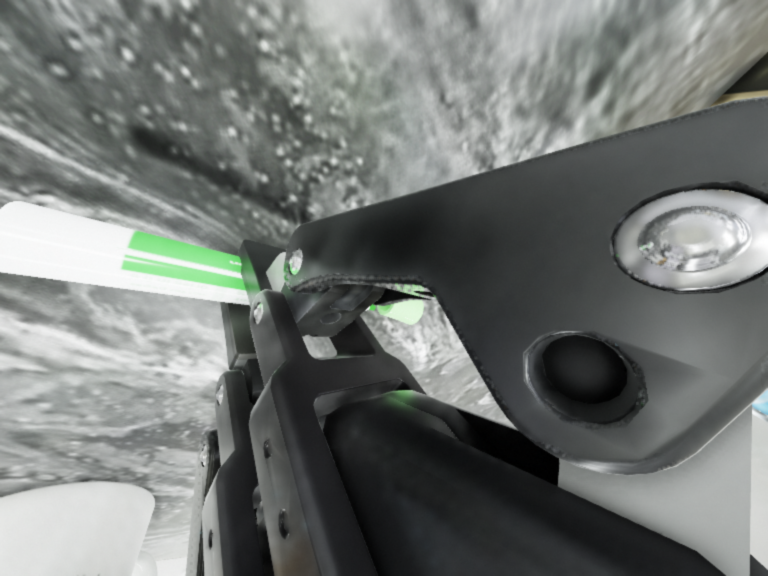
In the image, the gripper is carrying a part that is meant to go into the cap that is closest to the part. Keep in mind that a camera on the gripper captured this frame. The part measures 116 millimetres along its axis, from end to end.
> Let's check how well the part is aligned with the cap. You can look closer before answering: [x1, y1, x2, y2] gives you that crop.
[340, 260, 440, 360]
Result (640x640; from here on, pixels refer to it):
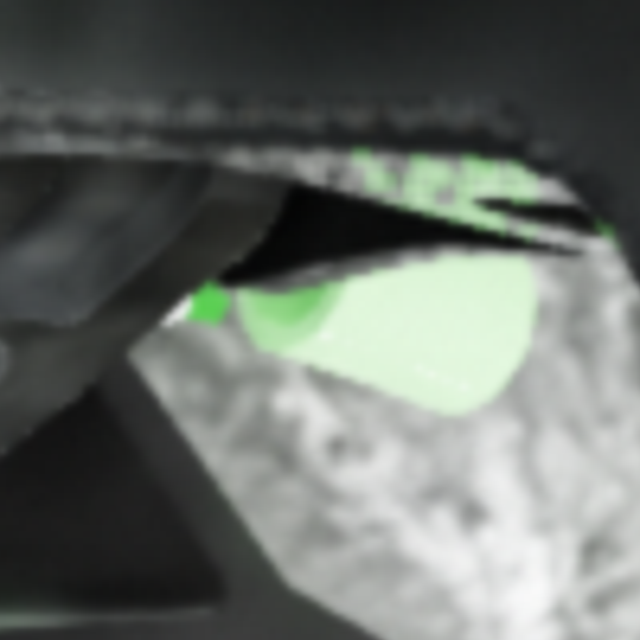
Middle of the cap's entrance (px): (294, 260)
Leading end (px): (217, 302)
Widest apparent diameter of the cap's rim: 140 px
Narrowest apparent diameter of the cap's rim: 80 px
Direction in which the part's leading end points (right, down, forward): [0.70, 0.20, 0.69]
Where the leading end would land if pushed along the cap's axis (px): (264, 317)
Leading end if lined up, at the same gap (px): (247, 243)

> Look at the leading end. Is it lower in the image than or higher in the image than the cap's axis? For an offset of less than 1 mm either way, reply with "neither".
Lower

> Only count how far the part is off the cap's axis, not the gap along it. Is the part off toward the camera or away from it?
away

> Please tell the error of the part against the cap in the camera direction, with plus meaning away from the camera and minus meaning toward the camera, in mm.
+2 mm
